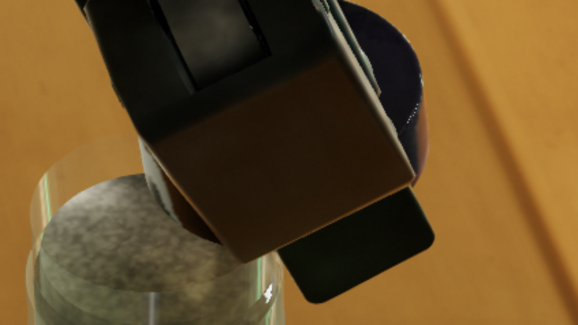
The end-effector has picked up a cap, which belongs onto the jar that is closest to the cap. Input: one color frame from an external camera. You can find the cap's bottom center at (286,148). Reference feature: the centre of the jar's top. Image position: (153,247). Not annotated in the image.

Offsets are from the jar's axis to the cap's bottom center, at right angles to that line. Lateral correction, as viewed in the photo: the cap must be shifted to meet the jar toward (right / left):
Left
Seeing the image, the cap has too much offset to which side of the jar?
The right
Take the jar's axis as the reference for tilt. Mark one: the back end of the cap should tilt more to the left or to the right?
right
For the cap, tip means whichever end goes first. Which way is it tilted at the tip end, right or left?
right
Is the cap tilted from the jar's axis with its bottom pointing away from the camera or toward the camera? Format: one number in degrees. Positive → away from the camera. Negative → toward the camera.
4
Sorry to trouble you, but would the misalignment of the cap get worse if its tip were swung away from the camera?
Yes
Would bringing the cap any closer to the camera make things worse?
Yes
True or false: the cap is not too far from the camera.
True
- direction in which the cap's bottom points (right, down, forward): [0.08, 0.73, 0.68]
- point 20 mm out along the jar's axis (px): (150,153)
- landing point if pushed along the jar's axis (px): (286,279)
